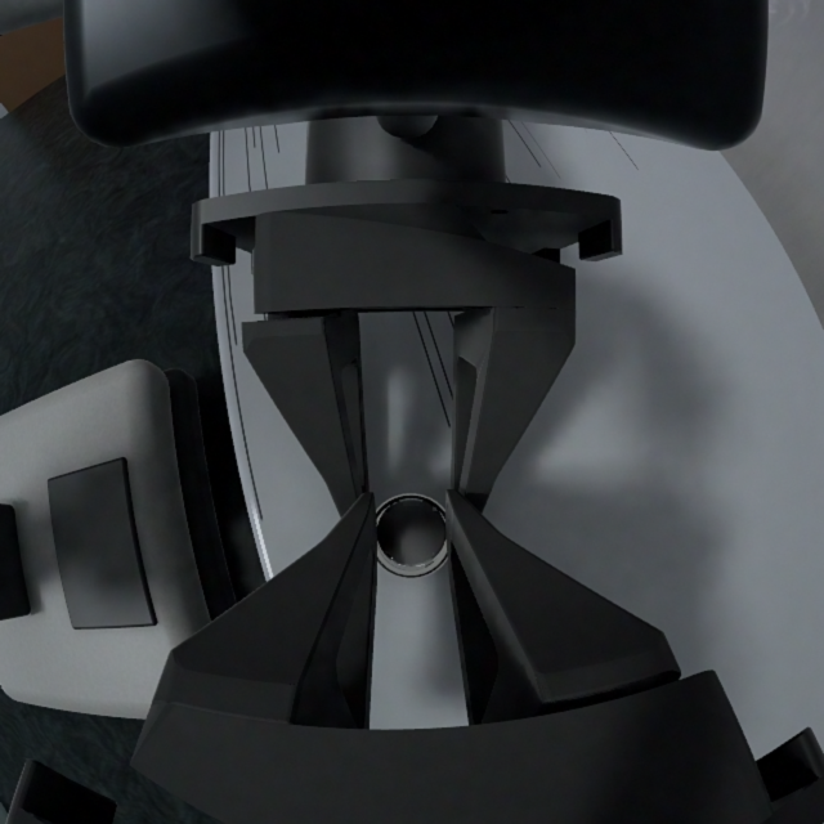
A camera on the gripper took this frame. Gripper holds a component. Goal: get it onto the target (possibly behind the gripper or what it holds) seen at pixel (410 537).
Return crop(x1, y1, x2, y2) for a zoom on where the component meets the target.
crop(350, 470, 510, 630)
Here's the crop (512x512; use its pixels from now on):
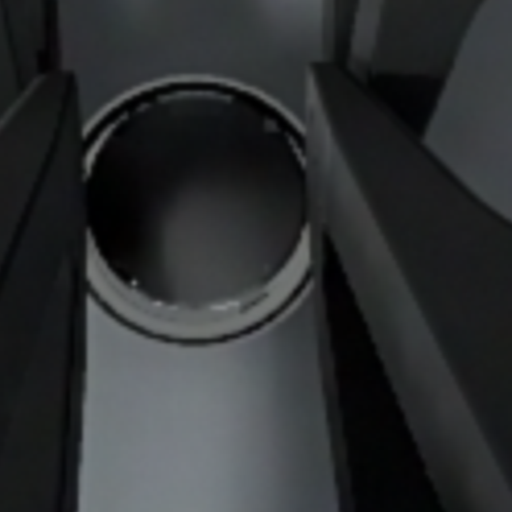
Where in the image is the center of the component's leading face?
[196, 202]
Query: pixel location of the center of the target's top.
[194, 217]
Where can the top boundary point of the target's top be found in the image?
[194, 93]
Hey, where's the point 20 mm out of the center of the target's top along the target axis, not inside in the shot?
[198, 234]
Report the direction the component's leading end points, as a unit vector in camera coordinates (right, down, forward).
[0.00, 0.43, 0.90]
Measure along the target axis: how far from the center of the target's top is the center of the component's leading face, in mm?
Unclear from nearly end-on: probably 11 to 25 mm. A look from the side would help.
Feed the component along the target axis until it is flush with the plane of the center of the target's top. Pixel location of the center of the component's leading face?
[194, 195]
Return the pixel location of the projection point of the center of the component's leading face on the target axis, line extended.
[196, 227]
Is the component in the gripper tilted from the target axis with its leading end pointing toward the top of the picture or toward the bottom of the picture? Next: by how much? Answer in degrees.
Can't tell exactly from this view: somewhere between 4° up and 27° down. A closer look or another angle would help.
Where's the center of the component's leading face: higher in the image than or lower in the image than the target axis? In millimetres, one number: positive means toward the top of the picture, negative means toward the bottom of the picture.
2.3
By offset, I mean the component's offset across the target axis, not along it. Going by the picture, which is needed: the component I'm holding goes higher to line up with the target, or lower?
lower
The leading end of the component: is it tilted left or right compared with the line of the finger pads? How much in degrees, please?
Unclear from this view: somewhere between 5° left and 23° right. I'd look again from closer, or from another side.
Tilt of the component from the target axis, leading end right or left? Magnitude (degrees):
Hard to tell from this view: probably between 23° left and 8° right. A closer look or another angle would help.
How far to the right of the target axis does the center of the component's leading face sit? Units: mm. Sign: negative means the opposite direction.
0.0
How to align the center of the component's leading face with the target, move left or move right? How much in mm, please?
0.0 mm
